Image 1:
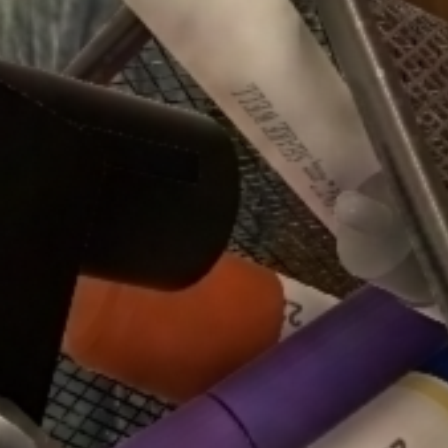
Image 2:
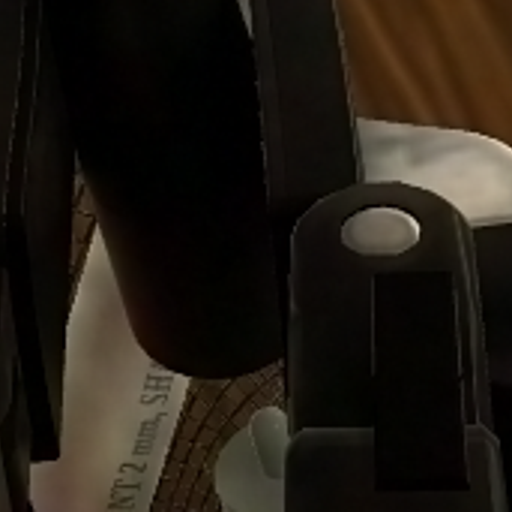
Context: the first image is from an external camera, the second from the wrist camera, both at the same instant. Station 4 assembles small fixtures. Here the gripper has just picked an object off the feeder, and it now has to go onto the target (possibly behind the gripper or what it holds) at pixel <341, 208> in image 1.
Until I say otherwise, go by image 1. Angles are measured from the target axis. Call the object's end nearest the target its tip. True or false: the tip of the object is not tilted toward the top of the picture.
True
